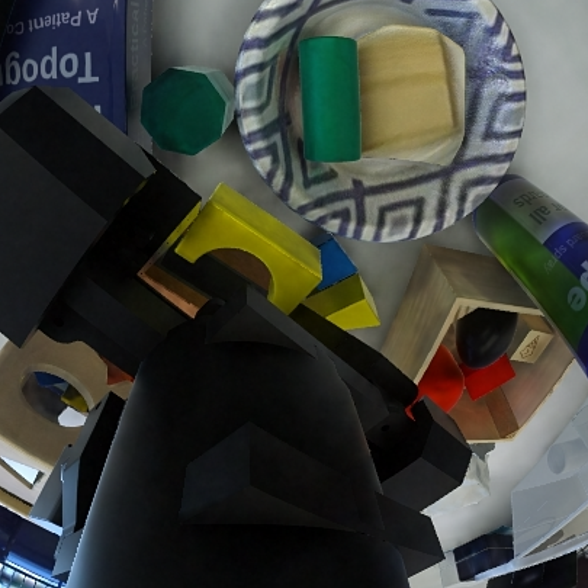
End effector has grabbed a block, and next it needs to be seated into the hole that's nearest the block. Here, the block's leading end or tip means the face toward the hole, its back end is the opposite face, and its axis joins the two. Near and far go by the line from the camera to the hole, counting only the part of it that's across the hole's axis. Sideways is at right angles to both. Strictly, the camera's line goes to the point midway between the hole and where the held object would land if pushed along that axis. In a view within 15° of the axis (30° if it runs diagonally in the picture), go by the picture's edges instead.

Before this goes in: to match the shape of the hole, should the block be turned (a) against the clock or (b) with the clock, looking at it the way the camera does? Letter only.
a
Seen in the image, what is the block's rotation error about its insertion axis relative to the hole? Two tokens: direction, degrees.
clockwise 3
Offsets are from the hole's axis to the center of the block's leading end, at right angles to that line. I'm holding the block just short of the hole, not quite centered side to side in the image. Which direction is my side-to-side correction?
Leftward.
